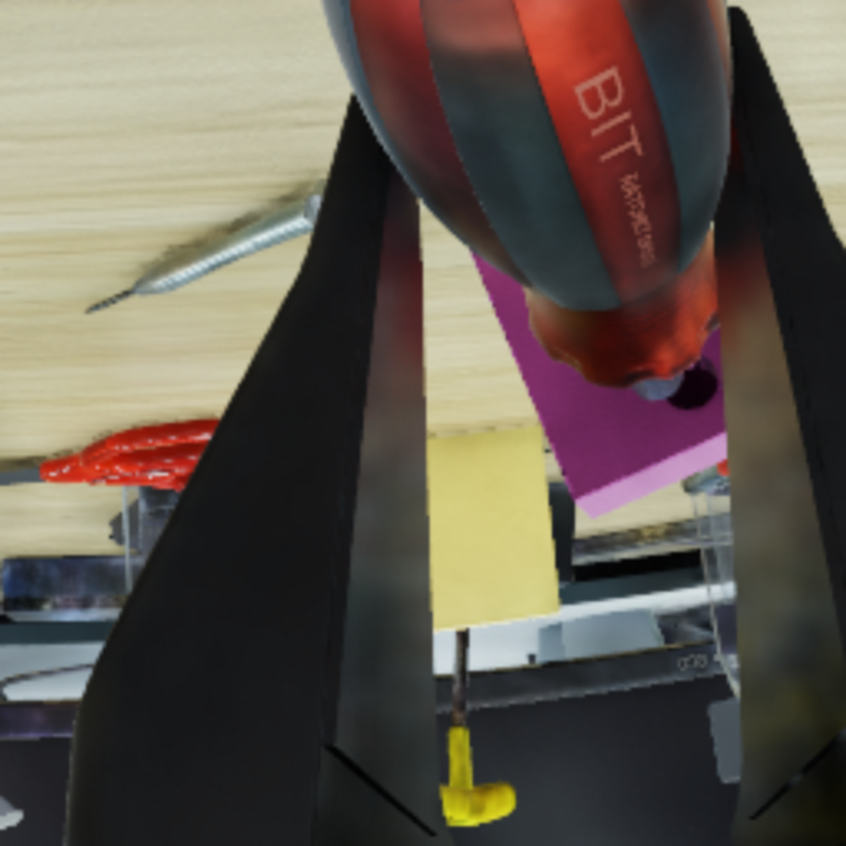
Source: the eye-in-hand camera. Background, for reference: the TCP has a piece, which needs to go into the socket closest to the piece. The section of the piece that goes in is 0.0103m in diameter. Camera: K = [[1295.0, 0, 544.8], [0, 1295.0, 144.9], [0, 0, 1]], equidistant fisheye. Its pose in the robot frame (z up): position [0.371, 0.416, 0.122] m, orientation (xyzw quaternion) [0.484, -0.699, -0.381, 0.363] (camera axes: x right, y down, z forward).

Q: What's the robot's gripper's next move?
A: Tilt the piece's tail end 2.6 degrees away from the camera, pivoting on its leading end. Move the piece 5.2 mm right. Then push it straight in.
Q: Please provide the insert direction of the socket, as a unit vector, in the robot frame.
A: [-1.00, 0.08, 0.00]
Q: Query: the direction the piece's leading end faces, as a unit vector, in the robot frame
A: [-0.99, 0.11, -0.04]
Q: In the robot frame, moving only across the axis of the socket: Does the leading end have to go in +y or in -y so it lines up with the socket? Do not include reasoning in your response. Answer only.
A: -y
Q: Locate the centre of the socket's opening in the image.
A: [688, 380]
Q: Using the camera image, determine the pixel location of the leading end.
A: [654, 372]
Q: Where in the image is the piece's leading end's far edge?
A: [644, 346]
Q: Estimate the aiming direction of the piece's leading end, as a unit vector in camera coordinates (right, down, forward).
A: [0.15, 0.39, 0.91]
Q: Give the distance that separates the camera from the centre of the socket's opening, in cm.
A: 24.5 cm
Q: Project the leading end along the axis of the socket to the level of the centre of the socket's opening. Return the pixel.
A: [663, 392]
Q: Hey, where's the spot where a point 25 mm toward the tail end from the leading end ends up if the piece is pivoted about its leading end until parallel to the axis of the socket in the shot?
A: [637, 333]
